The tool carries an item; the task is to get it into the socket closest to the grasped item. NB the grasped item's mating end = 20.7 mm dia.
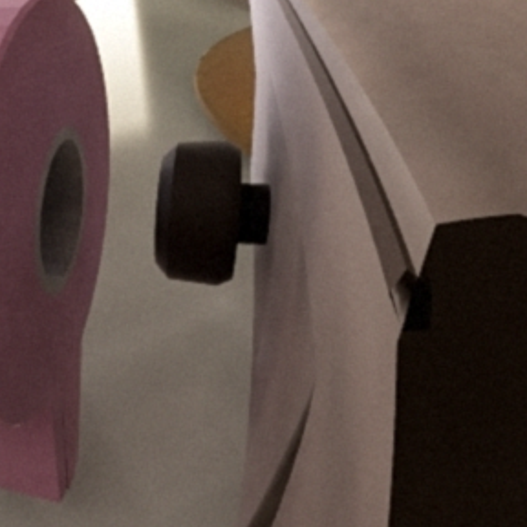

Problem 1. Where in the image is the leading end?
(161, 209)
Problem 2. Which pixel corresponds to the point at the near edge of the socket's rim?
(41, 209)
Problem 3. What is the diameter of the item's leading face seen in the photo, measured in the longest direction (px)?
129 px
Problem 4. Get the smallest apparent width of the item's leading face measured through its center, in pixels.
13 px
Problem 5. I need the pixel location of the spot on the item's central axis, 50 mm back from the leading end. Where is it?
(480, 216)
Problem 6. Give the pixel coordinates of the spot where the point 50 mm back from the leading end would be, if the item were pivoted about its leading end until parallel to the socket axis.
(480, 219)
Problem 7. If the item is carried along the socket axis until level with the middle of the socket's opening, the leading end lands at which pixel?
(62, 201)
